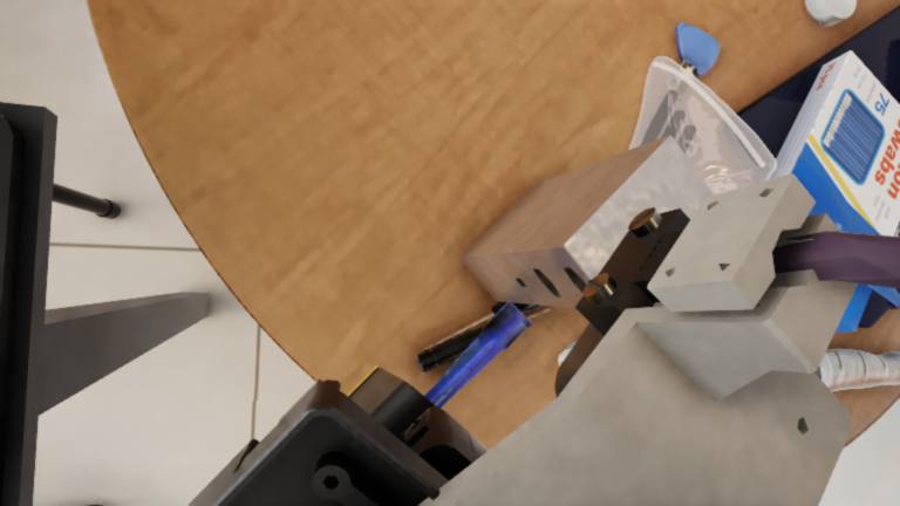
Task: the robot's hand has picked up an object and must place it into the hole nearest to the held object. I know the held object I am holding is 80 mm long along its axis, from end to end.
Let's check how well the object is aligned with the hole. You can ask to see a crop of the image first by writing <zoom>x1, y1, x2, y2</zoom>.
<zoom>430, 230, 590, 390</zoom>
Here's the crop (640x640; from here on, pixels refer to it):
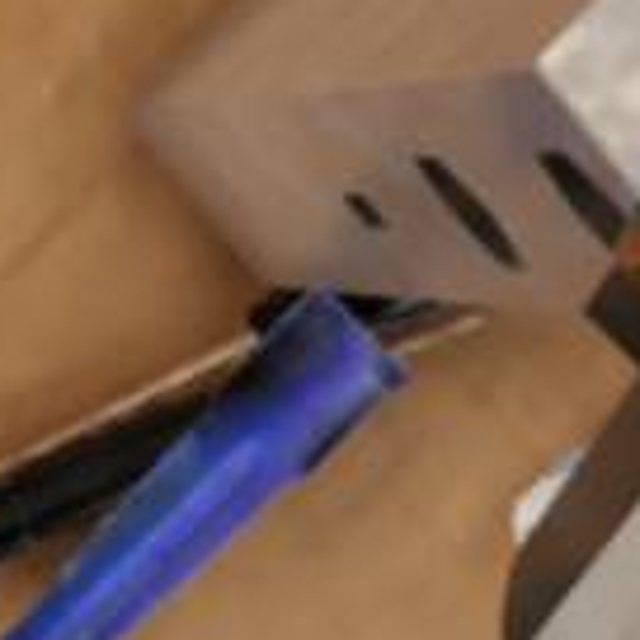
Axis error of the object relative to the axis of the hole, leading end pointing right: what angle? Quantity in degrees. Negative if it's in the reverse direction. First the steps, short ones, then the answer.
Leading end at (365, 328)
30 mm back along its center line: (126, 572)
If it were straight, that would be at (128, 575)
The difference has a component of 3.2 px left
At about 11.81 px/mm, that's 3.2 / 11.81 = 0.3 mm
Its rear end leans asin(0.3 / 30) = 1° that way, so its leading end points right
So: 1
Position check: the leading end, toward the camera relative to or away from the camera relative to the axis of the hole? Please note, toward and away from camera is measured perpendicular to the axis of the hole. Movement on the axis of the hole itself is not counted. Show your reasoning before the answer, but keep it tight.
Leading end at (365, 328), hole at (471, 213)
Gap along the axis ≈ 13.9 mm
Pushed straight in, it lands at (468, 221)
Its miss has a component of 7.9 px away from the camera
Scale that way ≈ 3.98 px/mm
Offset = 7.9 / 3.98 = 2.0 mm
So: away
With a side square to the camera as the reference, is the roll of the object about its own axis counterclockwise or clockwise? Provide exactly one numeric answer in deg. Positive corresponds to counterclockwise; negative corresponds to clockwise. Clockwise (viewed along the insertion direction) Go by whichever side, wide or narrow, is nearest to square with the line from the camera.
-19
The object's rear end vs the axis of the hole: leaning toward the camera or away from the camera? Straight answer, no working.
away
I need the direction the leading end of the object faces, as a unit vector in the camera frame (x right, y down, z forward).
[0.70, -0.72, -0.02]
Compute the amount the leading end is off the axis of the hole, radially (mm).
2.0 mm
